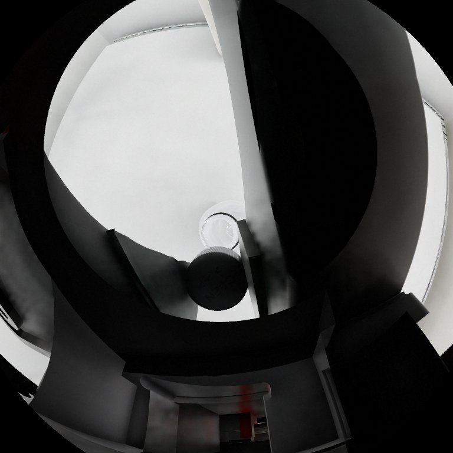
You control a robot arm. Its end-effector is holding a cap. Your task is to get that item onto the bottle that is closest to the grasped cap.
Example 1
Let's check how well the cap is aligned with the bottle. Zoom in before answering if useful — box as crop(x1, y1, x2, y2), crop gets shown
crop(150, 210, 280, 340)
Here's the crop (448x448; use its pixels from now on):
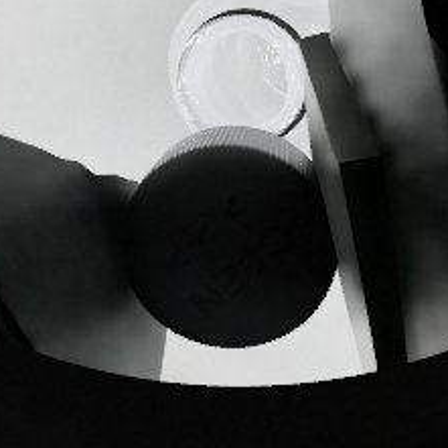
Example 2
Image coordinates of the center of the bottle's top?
(232, 84)
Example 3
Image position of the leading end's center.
(235, 221)
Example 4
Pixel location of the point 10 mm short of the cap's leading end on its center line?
(229, 245)
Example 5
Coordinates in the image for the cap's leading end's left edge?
(138, 219)
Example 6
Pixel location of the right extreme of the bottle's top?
(295, 85)
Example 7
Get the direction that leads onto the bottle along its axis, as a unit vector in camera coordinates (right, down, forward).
[0.14, -0.04, 0.99]
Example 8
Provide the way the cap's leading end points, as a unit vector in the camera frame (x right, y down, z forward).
[0.04, -0.07, 1.00]
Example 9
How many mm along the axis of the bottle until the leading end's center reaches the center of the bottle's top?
Unclear when looking along the axis: about 21 to 34 mm. A look from the side would help.
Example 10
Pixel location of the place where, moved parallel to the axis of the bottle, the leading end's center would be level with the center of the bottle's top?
(264, 176)
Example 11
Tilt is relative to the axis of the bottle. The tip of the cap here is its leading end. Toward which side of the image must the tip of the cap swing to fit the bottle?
Right
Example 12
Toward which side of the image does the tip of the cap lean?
Left
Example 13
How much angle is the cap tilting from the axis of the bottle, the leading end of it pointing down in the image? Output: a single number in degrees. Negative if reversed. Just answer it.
-2
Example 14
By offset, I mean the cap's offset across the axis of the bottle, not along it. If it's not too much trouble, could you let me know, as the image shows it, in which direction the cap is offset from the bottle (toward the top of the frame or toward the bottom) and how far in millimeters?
Toward the bottom of the frame, 18 mm
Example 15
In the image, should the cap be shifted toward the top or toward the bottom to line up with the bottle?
Toward the top
